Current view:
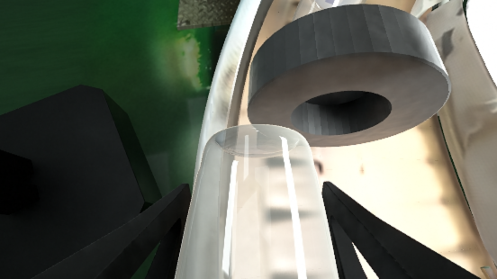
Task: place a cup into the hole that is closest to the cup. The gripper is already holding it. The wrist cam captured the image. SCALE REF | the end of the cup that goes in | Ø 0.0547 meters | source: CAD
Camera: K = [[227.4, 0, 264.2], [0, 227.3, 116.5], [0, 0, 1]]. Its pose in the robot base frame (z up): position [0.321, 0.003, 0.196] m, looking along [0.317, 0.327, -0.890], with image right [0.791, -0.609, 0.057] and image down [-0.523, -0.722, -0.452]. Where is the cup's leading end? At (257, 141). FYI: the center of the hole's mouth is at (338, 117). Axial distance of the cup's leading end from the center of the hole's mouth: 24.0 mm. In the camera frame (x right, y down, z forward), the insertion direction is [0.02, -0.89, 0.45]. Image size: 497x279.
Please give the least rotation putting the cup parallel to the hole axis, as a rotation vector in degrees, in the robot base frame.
[-1, 1, -2]

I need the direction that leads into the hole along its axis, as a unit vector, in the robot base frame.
[0.63, 0.78, 0.00]

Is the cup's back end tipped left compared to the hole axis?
no

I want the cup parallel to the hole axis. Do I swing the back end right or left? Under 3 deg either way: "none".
none

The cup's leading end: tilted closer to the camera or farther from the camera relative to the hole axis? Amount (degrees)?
closer, 1 deg

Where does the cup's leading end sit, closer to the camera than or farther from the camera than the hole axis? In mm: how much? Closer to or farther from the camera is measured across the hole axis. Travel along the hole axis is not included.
closer, 26.6 mm

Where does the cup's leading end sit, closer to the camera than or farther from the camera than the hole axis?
closer
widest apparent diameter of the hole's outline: 102 px
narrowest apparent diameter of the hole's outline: 43 px
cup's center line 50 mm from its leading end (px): (257, 263)
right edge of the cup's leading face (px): (305, 138)
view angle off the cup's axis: 70 deg
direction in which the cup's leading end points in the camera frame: [-0.01, -0.90, 0.44]
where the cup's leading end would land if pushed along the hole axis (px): (259, 99)
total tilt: 2 deg
